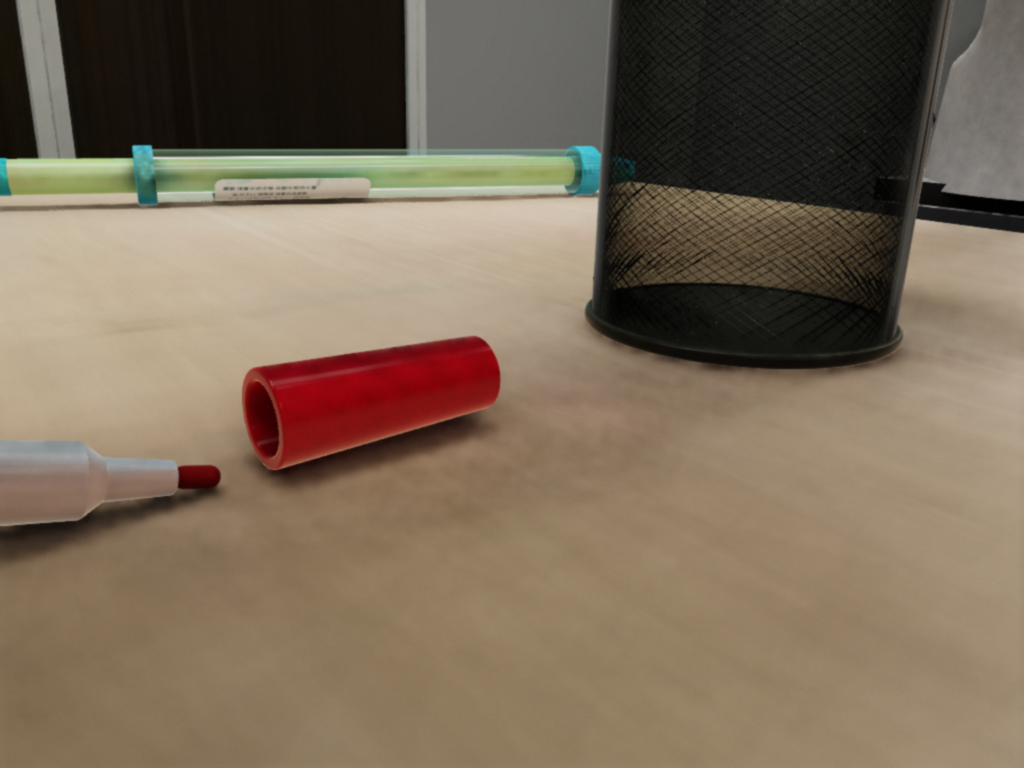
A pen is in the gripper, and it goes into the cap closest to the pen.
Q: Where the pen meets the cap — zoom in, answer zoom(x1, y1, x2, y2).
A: zoom(20, 330, 360, 670)
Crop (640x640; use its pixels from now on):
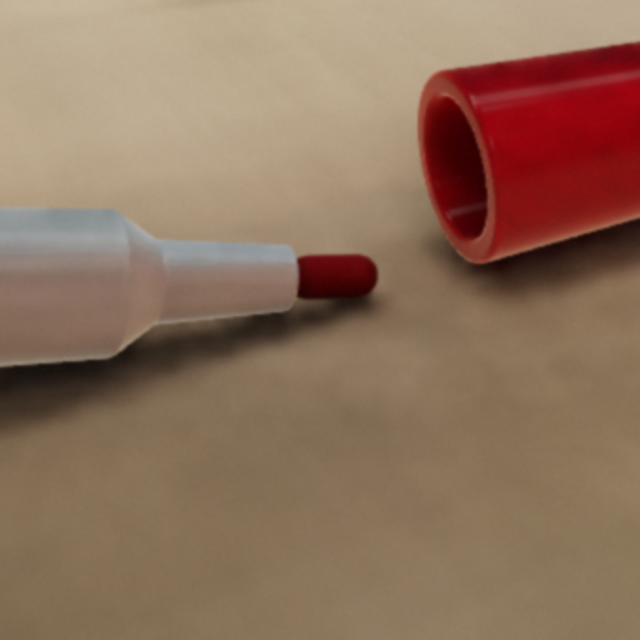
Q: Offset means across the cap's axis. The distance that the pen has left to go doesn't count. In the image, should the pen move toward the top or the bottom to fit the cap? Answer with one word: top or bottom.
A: top
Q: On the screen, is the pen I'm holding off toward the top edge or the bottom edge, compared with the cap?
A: bottom
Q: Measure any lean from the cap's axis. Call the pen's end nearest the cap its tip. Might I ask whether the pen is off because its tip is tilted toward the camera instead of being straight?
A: No
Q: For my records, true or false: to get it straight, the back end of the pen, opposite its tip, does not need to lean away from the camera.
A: False
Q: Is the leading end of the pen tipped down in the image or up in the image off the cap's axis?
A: down
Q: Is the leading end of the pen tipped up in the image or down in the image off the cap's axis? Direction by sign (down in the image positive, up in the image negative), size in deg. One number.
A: 12
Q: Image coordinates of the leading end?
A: [375, 275]
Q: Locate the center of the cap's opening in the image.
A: [454, 168]
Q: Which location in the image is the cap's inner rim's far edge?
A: [430, 175]
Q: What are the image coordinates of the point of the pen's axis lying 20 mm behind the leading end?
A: [110, 283]
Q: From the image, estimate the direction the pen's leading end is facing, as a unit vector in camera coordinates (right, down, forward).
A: [0.77, 0.04, 0.64]
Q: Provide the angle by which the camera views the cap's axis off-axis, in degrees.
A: 70 degrees
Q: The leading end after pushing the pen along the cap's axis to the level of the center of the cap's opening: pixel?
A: [472, 250]
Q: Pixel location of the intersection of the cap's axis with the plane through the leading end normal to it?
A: [357, 189]
